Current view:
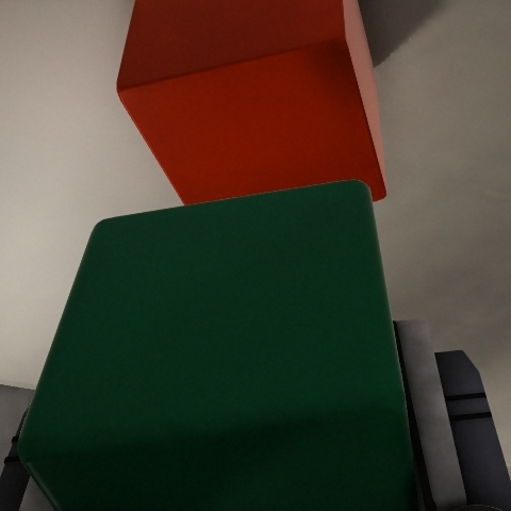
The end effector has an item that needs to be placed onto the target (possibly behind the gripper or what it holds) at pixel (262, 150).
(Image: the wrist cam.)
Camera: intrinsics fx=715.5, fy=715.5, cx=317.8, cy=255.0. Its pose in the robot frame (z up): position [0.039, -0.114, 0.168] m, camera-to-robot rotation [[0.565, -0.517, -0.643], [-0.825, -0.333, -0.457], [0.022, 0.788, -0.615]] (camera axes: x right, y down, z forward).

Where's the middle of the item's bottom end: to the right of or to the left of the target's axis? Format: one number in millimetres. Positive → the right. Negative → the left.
0
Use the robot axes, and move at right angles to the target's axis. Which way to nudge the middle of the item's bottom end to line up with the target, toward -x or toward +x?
+x
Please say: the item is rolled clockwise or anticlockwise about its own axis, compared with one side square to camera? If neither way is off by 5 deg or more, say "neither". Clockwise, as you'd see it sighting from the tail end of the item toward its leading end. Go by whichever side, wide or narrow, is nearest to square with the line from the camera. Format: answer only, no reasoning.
anticlockwise
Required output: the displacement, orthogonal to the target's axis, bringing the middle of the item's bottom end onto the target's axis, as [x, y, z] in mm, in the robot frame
[3.1, 1.9, 0.0]
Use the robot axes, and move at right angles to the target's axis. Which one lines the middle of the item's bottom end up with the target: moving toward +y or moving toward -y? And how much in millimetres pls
+y, 2 mm
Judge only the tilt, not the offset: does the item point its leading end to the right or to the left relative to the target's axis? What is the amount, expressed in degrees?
0 deg
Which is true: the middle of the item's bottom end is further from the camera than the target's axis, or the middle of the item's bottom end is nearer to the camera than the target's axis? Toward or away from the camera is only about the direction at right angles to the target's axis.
further
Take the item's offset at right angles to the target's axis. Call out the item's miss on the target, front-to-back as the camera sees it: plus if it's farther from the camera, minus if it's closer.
+4 mm
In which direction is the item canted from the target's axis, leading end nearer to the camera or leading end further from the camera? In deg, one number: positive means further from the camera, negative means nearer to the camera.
+14
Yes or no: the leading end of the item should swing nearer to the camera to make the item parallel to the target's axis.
yes
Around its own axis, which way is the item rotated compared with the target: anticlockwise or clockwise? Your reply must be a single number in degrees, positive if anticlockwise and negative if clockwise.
-6
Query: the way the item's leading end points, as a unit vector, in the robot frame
[-0.21, -0.12, -0.97]
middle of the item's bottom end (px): [258, 299]
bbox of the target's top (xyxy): [111, 36, 389, 235]
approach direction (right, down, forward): [-0.02, -0.79, 0.61]
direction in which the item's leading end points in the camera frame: [-0.04, -0.62, 0.78]
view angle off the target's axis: 44 deg
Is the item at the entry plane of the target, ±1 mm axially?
no
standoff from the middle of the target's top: 38 mm
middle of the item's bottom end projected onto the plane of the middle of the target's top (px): [263, 162]
